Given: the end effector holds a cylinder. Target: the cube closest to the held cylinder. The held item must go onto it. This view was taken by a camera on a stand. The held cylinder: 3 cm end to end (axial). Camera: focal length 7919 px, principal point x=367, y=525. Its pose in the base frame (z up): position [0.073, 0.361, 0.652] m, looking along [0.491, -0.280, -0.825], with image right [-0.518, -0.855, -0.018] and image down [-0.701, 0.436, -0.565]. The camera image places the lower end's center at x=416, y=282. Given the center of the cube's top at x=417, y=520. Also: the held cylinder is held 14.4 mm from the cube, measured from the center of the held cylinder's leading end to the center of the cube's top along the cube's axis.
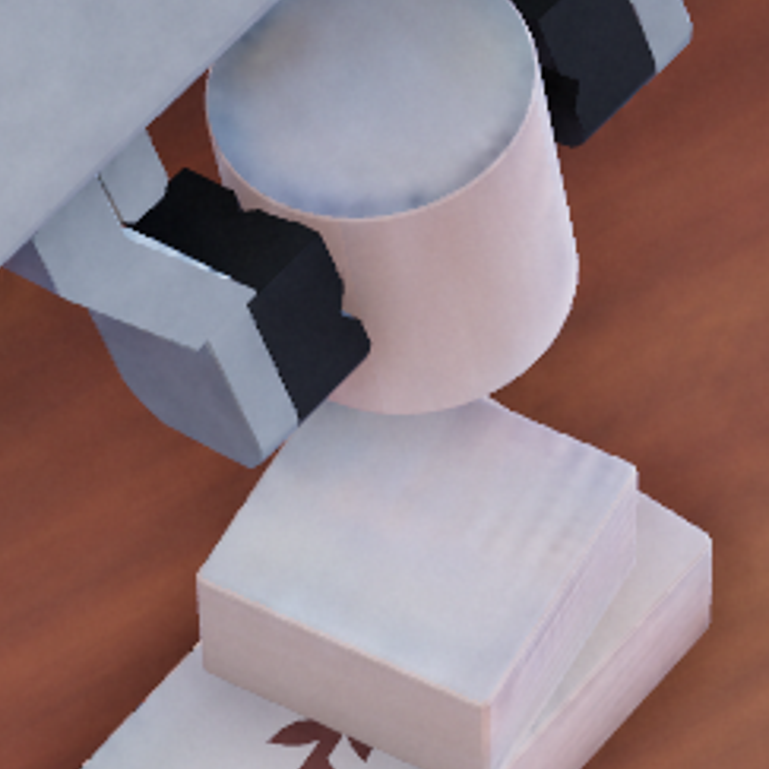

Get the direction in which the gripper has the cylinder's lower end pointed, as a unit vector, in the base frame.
[-0.05, -0.11, -0.99]

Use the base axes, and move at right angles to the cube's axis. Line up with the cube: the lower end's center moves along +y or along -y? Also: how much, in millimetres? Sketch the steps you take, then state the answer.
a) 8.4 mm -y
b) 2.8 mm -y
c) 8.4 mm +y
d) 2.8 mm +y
Move right ≈ -0.4 mm, along [-0.51, -0.86, 0.00]
Move farther from the camera ≈ -15.8 mm, along [0.86, -0.51, 0.00]
y: -0.4 × -0.86 + -15.8 × -0.51 = 8.4 mm
Answer: c

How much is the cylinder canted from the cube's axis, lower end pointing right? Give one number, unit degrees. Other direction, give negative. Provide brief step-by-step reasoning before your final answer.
Lower end at x=416, y=282
20 mm back along its center line: x=385, y=150
If it were straight, that would be at x=413, y=146
The difference has a component of 27.7 px left
At about 11.5 px/mm, that's 27.7 / 11.5 = 2.4 mm
Its rear end leans asin(2.4 / 20) = 7° that way, so its lower end points right
Answer: 7

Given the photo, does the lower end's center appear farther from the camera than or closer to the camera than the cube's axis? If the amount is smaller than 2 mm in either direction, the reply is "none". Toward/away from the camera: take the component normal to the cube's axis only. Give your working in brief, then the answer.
Lower end at x=416, y=282, cube at x=417, y=520
Gap along the axis ≈ 14.4 mm
Pushed straight on, it lands at x=418, y=376
Its miss has a component of 144.1 px farther from the camera
Scale that way ≈ 9.11 px/mm
Offset = 144.1 / 9.11 = 15.8 mm
Answer: Farther

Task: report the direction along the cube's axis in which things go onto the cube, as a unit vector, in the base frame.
[0.00, 0.00, -1.00]
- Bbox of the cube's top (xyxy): [189, 337, 643, 709]
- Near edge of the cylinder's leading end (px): x=419, y=416
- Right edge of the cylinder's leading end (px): x=578, y=267
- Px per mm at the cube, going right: 11.2
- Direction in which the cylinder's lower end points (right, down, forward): [0.14, 0.55, 0.82]
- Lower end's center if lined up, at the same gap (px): x=415, y=427
